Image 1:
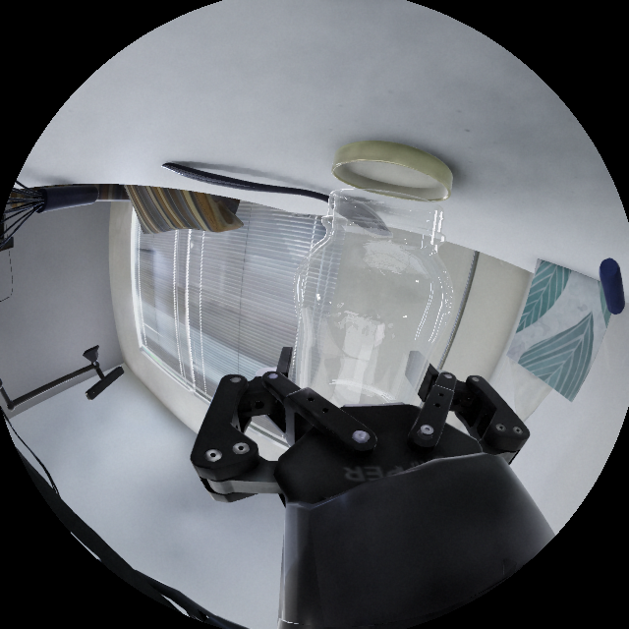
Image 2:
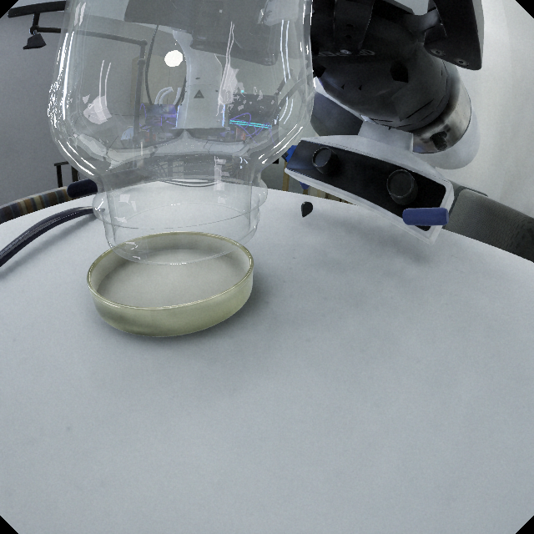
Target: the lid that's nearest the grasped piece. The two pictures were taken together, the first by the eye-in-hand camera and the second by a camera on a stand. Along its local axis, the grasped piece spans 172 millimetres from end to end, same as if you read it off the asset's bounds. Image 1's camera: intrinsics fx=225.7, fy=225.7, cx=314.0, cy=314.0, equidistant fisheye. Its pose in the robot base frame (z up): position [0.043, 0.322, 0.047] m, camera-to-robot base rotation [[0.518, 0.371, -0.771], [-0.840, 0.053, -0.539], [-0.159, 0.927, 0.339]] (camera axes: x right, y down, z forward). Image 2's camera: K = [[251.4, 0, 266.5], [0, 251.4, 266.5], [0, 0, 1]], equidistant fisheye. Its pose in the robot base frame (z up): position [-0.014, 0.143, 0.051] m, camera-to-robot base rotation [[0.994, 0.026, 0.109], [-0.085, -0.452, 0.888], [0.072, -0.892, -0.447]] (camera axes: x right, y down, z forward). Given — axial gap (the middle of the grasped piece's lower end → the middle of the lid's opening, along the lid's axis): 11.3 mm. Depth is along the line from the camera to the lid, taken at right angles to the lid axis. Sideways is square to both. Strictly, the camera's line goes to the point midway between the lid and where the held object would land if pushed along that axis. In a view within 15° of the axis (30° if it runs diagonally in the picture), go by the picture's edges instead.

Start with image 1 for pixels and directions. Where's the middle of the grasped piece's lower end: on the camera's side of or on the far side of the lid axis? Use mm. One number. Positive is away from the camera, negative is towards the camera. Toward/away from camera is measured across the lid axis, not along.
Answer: -8
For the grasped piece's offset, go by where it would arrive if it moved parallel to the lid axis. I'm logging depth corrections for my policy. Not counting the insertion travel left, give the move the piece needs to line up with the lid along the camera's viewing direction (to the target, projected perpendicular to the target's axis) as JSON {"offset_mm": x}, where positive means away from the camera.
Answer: {"offset_mm": 8}
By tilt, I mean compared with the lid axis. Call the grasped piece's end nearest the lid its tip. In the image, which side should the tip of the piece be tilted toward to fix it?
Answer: Right
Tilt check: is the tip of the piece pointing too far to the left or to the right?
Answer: left
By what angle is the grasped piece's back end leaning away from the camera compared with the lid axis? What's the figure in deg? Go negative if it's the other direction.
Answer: 4
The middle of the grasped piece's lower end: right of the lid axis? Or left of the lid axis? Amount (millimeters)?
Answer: left, 1 mm
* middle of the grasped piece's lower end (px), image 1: (387, 199)
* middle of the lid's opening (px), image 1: (391, 183)
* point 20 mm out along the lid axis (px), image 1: (385, 217)
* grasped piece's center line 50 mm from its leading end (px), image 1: (375, 292)
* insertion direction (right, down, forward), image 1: [0.16, -0.93, -0.34]
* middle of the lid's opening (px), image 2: (168, 258)
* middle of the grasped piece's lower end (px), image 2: (181, 226)
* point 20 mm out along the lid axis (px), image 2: (164, 208)
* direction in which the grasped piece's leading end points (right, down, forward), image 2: [-0.08, 0.84, 0.53]
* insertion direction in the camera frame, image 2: [-0.07, 0.89, 0.45]
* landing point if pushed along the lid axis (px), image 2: (183, 252)
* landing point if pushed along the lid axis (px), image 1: (390, 179)
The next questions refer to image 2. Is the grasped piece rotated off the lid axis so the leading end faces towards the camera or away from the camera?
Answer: away
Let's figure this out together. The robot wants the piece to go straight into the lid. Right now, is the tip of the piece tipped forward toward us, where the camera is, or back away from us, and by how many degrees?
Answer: Back away from us, 6 degrees.
